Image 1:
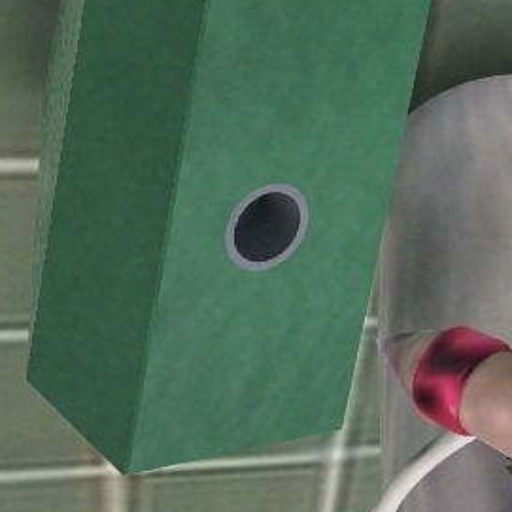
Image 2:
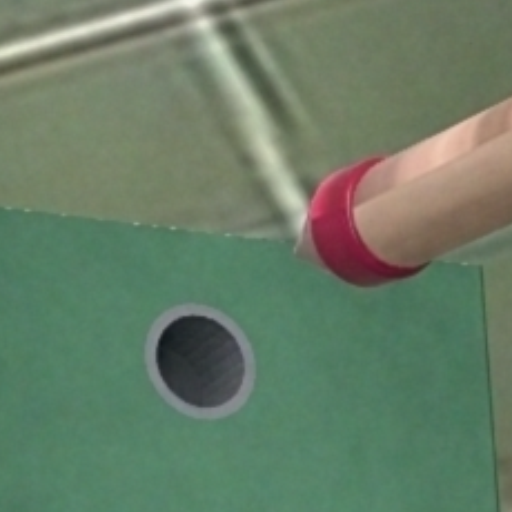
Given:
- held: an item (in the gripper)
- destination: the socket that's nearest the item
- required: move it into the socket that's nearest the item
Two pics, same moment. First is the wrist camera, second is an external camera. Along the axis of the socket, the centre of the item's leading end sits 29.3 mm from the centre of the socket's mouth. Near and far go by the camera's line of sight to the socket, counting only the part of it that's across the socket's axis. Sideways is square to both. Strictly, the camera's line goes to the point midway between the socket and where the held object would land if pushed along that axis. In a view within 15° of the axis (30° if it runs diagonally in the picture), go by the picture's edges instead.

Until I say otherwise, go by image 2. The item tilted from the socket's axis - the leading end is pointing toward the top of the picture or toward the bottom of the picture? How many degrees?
Up, 6°

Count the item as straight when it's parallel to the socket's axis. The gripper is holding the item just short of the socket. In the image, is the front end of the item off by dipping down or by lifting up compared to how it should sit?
up

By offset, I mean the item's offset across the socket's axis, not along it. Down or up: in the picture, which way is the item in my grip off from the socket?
up

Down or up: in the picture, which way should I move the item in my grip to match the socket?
down

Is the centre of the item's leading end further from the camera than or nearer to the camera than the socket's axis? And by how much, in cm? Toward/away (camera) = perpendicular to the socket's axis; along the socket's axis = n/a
Nearer, 0.1 cm

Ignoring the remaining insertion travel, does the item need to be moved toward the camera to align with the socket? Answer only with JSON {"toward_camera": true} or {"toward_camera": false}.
{"toward_camera": false}
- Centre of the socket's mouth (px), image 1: (267, 227)
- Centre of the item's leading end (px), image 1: (378, 338)
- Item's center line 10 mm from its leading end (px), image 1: (434, 369)
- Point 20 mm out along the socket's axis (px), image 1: (351, 285)
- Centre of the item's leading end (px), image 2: (298, 253)
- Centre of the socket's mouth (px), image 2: (200, 361)
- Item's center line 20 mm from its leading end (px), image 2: (398, 209)
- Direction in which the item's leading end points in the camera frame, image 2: [-0.49, 0.19, 0.85]
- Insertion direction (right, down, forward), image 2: [-0.46, 0.30, 0.83]
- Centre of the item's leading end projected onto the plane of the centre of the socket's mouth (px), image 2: (174, 344)
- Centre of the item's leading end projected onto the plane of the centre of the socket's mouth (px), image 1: (253, 248)
